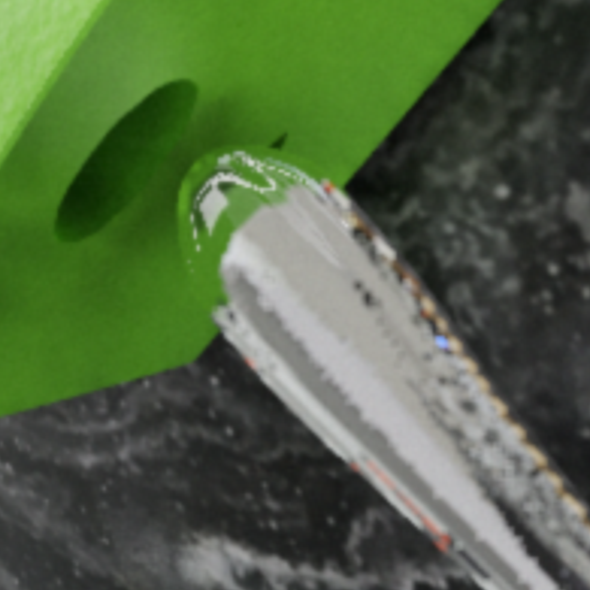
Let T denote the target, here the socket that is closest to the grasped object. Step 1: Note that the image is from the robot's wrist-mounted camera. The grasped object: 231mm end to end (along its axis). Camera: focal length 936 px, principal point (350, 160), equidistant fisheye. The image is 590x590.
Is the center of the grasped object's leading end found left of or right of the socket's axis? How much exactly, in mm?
6.2 mm right
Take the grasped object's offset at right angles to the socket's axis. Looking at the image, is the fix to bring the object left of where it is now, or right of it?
The fix is to bring it left.
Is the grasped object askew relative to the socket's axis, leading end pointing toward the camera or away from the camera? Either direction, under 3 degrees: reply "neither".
neither
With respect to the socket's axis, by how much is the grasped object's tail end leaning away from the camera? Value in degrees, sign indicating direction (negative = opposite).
-1
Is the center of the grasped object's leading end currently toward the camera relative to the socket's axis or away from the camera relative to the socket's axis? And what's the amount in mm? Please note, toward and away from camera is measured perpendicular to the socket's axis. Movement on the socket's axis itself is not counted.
6.8 mm away
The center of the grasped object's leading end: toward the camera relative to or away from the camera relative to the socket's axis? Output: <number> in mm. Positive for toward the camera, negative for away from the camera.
-6.8
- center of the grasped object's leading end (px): (197, 165)
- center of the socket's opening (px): (124, 164)
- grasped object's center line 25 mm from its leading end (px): (339, 325)
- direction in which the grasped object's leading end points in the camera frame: [-0.66, -0.68, 0.34]
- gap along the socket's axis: 2.8 mm
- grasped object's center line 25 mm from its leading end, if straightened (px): (341, 325)
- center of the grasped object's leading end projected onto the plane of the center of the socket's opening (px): (183, 149)
